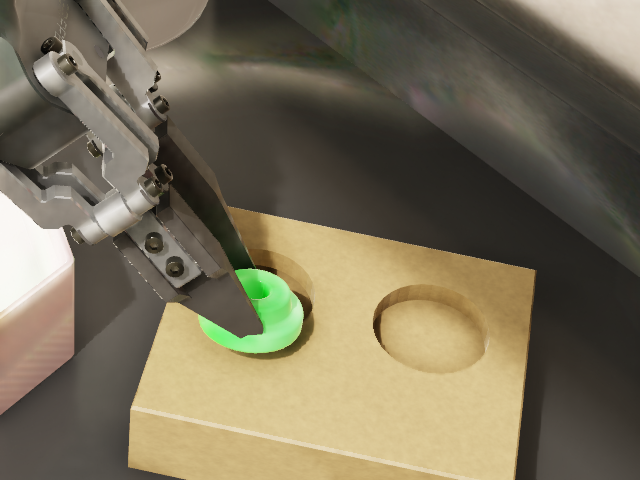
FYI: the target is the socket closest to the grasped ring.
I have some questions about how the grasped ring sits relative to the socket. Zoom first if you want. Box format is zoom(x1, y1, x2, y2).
zoom(90, 130, 410, 450)
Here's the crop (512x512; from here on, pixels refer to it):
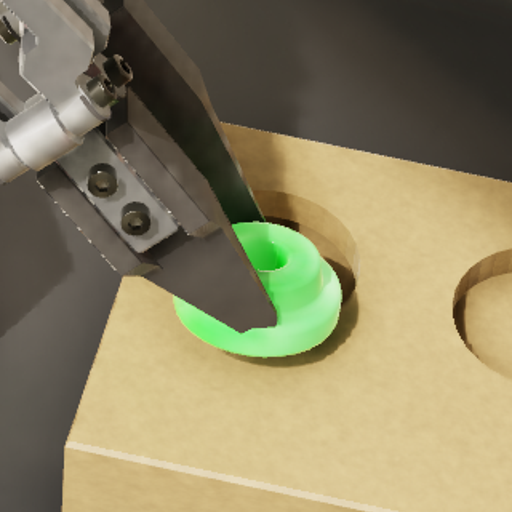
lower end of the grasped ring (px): [255, 307]
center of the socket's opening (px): [267, 257]
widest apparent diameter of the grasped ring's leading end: 167 px
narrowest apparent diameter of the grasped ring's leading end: 98 px
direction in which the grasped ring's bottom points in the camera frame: [-0.14, 0.83, 0.54]
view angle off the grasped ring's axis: 54°
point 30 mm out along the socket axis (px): [280, 154]
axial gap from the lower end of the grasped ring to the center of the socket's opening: 5.4 mm
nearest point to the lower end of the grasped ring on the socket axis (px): [269, 239]
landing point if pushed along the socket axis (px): [253, 325]
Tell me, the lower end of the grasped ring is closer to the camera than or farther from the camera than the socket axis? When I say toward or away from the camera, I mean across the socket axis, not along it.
closer
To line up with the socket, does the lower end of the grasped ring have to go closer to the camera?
no
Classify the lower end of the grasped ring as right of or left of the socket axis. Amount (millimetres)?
1.0 mm left
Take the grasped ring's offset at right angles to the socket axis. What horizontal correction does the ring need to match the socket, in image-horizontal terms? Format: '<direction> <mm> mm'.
right 1.0 mm
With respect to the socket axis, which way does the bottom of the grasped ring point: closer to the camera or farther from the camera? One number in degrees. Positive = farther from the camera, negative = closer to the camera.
-12
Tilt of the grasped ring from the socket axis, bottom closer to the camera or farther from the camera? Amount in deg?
12° closer
